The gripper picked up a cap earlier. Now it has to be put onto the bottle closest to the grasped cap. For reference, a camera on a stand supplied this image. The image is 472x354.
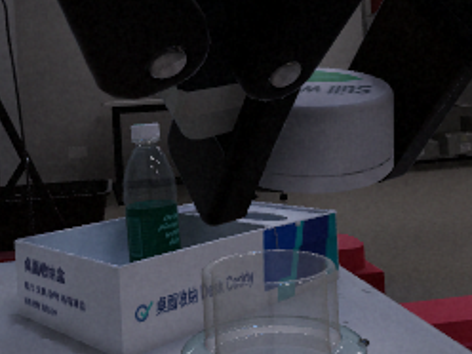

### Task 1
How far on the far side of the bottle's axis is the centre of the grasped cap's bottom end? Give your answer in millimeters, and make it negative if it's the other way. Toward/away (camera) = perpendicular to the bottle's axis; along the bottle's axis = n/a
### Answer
5.6
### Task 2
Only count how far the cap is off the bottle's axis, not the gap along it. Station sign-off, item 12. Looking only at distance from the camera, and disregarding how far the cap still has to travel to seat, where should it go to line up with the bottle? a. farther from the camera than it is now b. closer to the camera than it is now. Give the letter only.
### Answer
b
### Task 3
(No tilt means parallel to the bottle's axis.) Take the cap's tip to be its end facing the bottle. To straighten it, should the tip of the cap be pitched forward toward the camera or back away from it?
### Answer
The tip should be pitched forward toward the camera.
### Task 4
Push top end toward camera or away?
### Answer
away
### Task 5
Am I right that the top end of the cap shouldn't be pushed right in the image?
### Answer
Yes
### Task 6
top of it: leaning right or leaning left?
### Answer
right
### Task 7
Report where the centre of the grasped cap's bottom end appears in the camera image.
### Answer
(307, 160)
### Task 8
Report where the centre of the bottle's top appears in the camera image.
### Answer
(267, 265)
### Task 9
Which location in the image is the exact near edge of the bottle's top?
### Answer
(266, 284)
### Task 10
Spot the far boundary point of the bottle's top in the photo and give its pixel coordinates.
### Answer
(269, 249)
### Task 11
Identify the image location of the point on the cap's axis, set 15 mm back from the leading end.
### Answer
(308, 86)
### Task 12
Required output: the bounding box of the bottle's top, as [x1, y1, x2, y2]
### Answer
[200, 249, 335, 284]
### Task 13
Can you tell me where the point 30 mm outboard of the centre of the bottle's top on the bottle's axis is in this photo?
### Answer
(258, 107)
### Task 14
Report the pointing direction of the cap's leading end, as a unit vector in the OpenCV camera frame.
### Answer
[0.02, 0.97, 0.25]
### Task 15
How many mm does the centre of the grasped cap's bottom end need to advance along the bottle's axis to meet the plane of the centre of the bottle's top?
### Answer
18.8 mm
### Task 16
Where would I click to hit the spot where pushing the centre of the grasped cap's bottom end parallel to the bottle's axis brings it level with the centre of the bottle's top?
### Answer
(313, 256)
